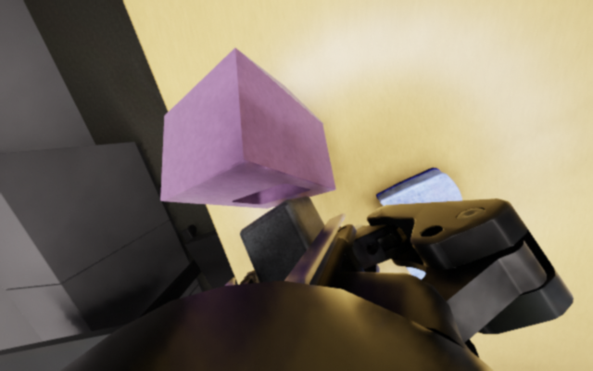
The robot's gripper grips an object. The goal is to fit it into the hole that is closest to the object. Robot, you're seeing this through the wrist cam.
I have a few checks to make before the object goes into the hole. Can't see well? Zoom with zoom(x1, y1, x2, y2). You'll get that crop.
zoom(180, 150, 330, 300)
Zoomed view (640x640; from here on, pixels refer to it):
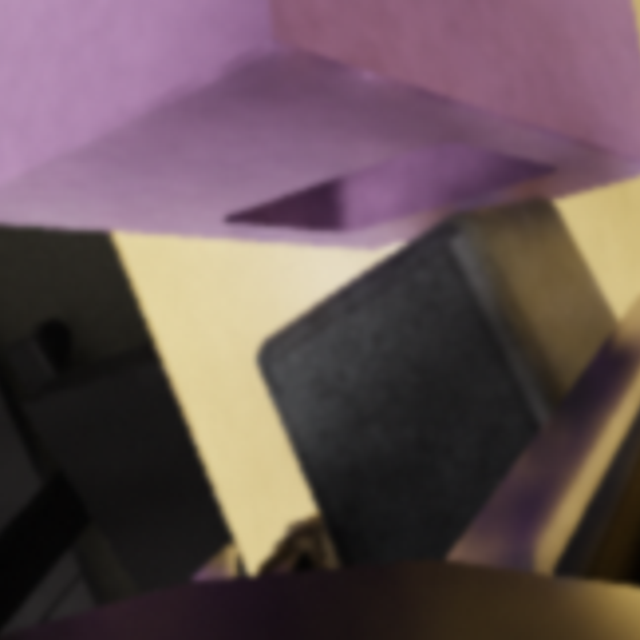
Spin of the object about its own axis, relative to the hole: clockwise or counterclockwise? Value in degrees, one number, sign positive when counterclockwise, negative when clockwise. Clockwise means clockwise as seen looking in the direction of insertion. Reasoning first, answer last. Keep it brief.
Across its leading end, its midline runs from (308, 323) to (505, 196)
Matched to the hole, that would run from (308, 323) to (504, 196)
So it's rolled about 0°
Answer: 0
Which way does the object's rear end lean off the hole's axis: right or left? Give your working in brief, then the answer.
Leading end at (399, 264)
30 mm back along its center line: (480, 433)
If it were straight, that would be at (419, 454)
The difference has a component of 62.3 px right
At about 6.33 px/mm, that's 62.3 / 6.33 = 9.8 mm
Its rear end leans asin(9.8 / 30) = 19° that way, so its leading end points left
Answer: Right
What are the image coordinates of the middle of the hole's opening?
(389, 195)
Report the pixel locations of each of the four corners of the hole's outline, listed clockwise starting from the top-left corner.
(211, 221), (447, 139), (565, 169), (348, 233)
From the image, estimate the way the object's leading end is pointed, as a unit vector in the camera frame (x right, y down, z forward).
[-0.46, -0.86, 0.21]
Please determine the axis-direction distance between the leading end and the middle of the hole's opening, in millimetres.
12.1 mm
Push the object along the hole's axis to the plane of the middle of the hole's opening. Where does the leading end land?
(391, 194)
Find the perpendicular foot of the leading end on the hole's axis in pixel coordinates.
(396, 265)
